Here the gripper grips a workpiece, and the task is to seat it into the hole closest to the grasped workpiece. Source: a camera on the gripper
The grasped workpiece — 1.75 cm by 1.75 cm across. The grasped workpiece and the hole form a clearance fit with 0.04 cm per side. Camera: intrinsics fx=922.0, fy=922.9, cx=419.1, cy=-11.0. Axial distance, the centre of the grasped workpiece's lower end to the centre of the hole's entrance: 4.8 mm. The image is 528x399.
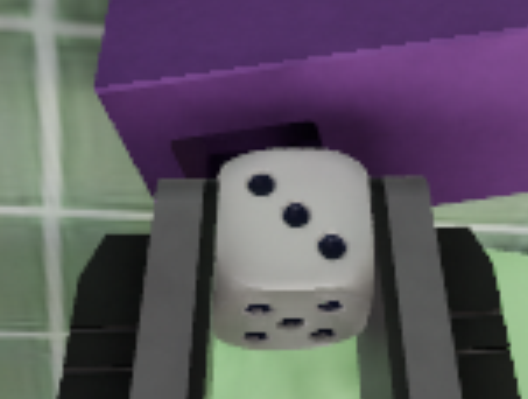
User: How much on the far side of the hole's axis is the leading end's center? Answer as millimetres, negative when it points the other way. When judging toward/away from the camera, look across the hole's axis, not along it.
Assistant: -4

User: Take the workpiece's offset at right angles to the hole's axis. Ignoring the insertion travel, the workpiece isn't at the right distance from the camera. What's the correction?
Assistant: Move it farther from the camera.

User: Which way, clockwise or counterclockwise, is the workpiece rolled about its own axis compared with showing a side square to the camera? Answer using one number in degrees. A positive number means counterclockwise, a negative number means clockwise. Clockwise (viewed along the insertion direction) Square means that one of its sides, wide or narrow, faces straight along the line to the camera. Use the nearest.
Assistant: -4

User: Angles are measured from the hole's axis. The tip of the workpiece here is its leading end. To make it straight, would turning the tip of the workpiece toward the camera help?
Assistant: No

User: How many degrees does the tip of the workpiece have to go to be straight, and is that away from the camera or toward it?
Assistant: 4°, away from the camera

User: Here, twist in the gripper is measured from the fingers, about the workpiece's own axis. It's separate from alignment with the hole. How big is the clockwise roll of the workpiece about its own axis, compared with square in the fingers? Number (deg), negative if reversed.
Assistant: 0

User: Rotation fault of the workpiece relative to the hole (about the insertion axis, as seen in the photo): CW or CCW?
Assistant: CW

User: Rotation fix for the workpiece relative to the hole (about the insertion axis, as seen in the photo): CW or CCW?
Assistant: CCW

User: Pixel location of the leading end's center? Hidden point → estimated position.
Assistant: (290,183)

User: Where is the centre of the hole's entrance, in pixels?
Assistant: (257,171)

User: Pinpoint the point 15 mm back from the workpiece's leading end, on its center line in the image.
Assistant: (292,302)

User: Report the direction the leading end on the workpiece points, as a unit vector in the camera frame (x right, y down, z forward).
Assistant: [-0.10, -0.75, 0.65]

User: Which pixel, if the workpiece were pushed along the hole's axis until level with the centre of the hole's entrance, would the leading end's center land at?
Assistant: (289,150)
